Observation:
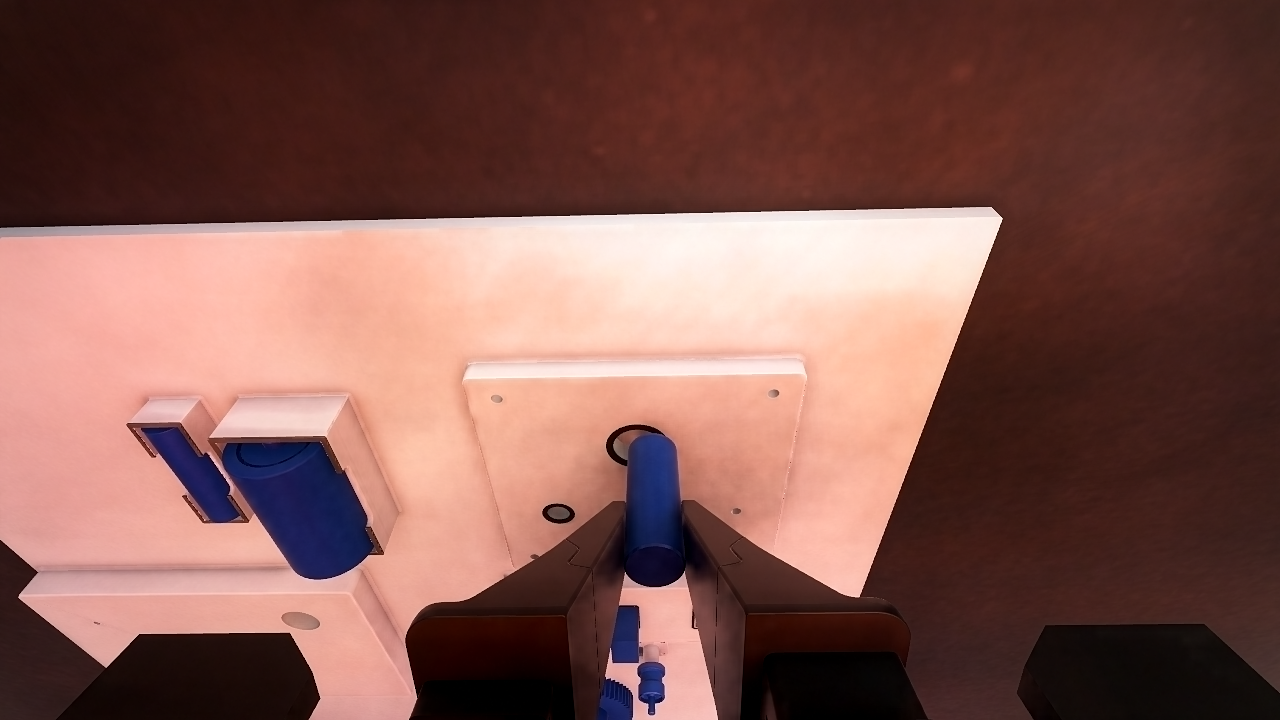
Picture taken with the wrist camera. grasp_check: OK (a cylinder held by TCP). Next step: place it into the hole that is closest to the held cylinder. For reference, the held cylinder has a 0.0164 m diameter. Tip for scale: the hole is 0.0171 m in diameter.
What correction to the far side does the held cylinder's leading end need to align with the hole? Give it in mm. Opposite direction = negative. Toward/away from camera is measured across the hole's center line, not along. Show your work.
Leading end at (652, 452), hole at (637, 446)
Gap along the axis ≈ 8.5 mm
Pushed straight in, it lands at (652, 433)
Its miss has a component of 13.0 px to the near side
Scale that way ≈ 1.99 px/mm
Offset = 13.0 / 1.99 = 6.5 mm
Answer: +6.5

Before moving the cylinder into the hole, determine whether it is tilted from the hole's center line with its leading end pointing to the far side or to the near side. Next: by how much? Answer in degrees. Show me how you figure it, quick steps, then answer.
If it were straight, the cylinder would be seen about 48° from end-on
It's seen about 38° from end-on
Its back end leans 48 - 38 = 10° to the near side, so its leading end points to the far side
Answer: Far side, 10 degrees

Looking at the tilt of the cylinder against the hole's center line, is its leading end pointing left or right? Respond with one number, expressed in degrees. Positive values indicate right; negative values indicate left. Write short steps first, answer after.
Leading end at (652, 452)
30 mm back along its center line: (653, 516)
If it were straight, that would be at (653, 528)
The difference has a component of 0.1 px right
At about 3.41 px/mm, that's 0.1 / 3.41 = 0.0 mm
Its back end leans asin(0.0 / 30) = 0° that way
Answer: 0
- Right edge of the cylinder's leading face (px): (677, 452)
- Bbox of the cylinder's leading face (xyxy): [627, 432, 677, 471]
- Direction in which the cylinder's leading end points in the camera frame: [0.01, -0.49, 0.87]
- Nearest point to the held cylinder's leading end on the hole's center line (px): (637, 465)
